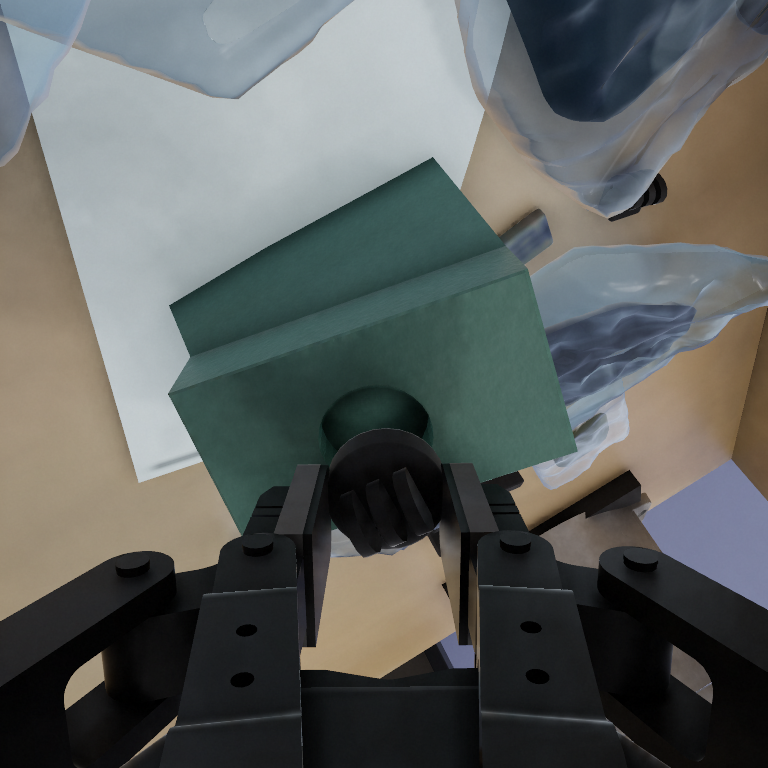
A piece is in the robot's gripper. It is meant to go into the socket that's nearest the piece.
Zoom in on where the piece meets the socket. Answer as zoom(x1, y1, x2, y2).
zoom(270, 340, 530, 600)
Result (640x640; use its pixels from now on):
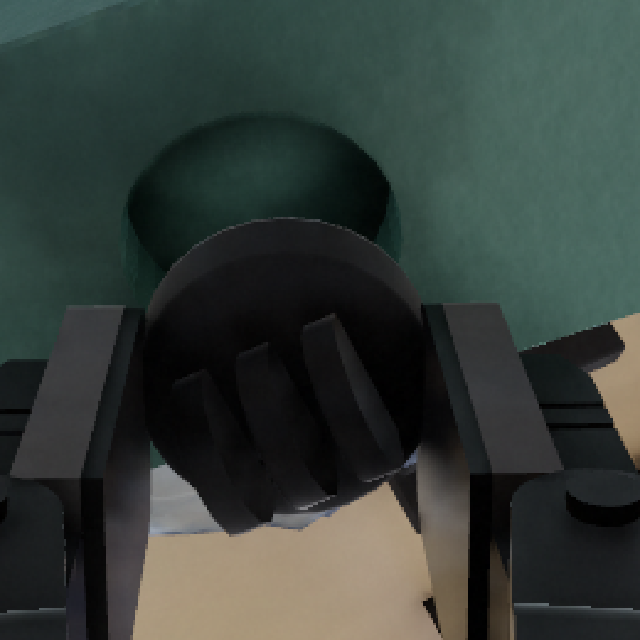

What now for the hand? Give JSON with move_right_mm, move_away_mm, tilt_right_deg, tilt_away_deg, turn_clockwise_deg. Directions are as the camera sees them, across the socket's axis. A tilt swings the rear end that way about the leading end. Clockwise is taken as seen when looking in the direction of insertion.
{"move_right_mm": -1.6, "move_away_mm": -5.3, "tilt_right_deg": 2, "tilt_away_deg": 0, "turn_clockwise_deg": 0}
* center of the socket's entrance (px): [261, 242]
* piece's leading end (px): [285, 343]
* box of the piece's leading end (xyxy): [141, 214, 428, 464]
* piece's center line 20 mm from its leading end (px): [288, 466]
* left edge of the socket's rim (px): [119, 253]
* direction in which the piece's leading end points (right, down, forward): [-0.01, -0.38, 0.92]
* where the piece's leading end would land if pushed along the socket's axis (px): [281, 288]
